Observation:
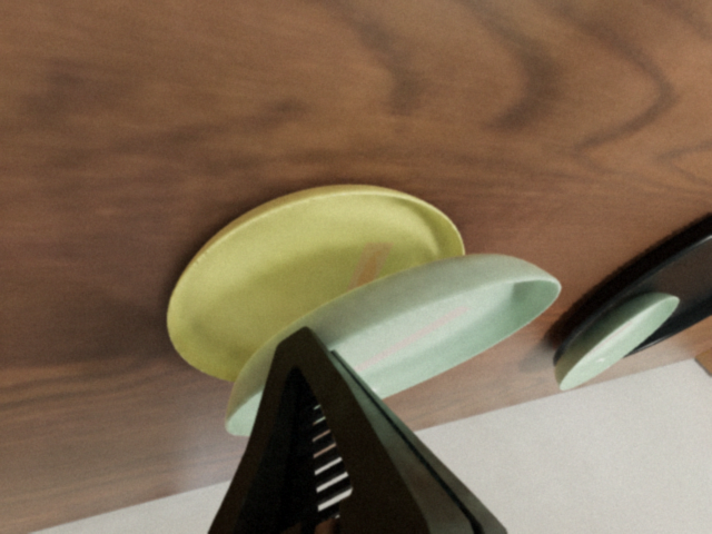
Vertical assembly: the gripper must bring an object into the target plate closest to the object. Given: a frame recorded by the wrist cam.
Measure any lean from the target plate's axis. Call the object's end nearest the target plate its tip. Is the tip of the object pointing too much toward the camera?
Yes
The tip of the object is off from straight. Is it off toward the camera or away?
toward
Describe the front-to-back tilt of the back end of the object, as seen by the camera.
Leaning away from the camera
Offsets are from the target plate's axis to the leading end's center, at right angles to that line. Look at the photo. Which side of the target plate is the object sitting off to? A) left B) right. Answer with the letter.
B
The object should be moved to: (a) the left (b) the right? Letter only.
a
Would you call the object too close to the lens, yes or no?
Yes
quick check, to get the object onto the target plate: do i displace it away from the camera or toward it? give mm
away from the camera, 2.9 mm
